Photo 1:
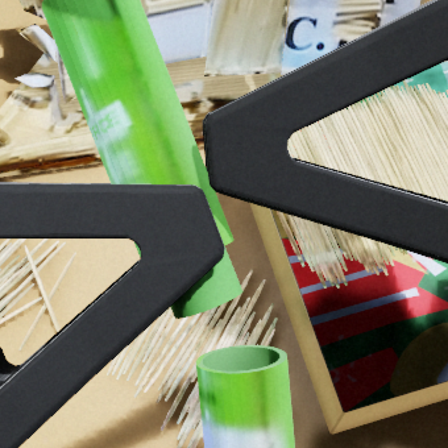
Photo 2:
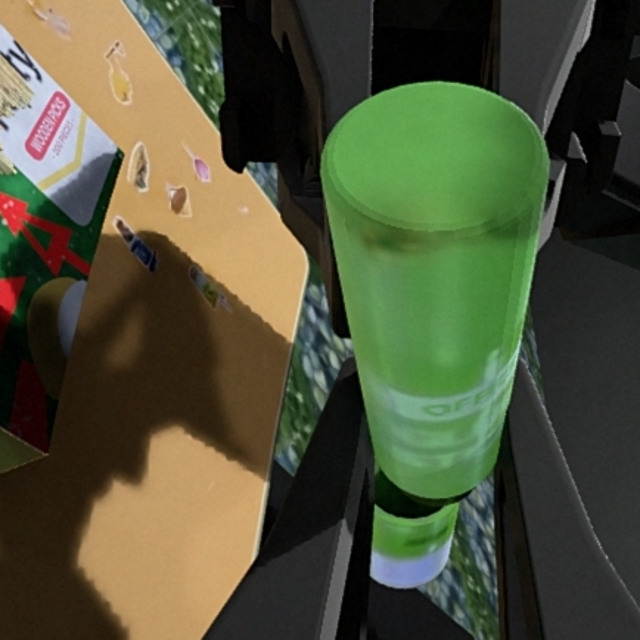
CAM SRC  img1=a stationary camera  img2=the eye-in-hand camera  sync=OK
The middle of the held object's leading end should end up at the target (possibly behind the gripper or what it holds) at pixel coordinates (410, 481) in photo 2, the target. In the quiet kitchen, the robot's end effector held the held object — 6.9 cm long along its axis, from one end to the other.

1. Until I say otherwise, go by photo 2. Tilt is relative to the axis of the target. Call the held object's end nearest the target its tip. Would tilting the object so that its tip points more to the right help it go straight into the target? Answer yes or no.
no

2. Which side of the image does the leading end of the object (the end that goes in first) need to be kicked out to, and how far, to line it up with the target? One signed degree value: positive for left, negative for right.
4°

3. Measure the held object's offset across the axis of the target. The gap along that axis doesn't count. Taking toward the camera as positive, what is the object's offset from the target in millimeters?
5.1 mm

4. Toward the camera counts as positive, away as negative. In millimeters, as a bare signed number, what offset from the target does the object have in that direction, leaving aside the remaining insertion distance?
5.1

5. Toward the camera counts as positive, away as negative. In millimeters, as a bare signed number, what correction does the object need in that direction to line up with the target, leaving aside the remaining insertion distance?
-5.1

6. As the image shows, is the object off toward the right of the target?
Yes

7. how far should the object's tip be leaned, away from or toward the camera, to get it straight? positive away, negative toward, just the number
-16°
